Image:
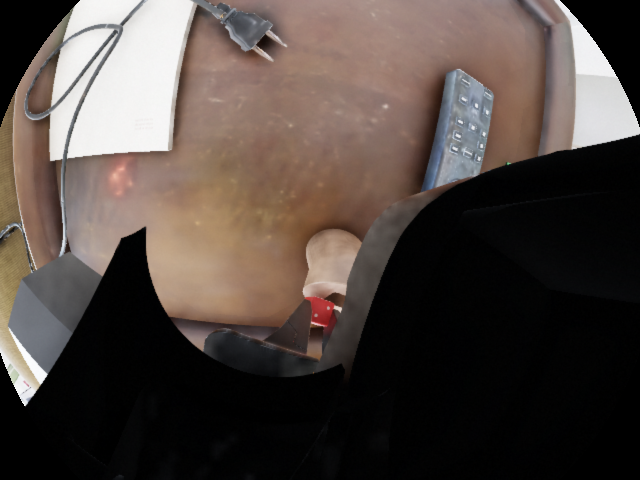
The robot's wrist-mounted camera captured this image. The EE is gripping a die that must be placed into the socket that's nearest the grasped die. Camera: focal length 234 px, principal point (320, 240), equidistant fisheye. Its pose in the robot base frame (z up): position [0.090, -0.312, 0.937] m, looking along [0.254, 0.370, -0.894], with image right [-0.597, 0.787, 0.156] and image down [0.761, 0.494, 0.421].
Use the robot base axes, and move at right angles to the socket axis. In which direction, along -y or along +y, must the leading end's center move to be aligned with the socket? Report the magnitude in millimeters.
+y, 10.5 mm
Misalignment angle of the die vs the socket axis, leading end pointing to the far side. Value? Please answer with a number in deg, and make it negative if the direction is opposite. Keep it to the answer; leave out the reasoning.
-10.8
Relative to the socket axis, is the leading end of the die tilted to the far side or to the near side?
near side
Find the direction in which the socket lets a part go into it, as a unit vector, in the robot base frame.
[-0.60, 0.00, -0.80]
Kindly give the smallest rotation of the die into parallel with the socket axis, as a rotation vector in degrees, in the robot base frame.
[3, -10, -2]
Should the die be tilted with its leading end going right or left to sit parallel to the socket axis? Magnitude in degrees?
left, 2.4°
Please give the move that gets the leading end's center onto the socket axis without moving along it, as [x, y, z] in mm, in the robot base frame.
[-6.0, 10.5, 4.4]
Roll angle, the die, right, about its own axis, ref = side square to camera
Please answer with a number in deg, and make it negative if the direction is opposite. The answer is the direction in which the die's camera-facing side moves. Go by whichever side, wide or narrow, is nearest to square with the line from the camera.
25.5
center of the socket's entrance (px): (342, 301)
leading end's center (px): (319, 299)
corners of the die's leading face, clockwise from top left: (304, 296), (314, 295), (336, 303), (324, 303)
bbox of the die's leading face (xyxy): [304, 295, 336, 303]
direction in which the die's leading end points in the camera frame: [0.27, -0.88, 0.40]
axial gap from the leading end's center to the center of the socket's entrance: 1.7 mm
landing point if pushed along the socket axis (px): (320, 297)
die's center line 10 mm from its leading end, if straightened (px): (315, 315)
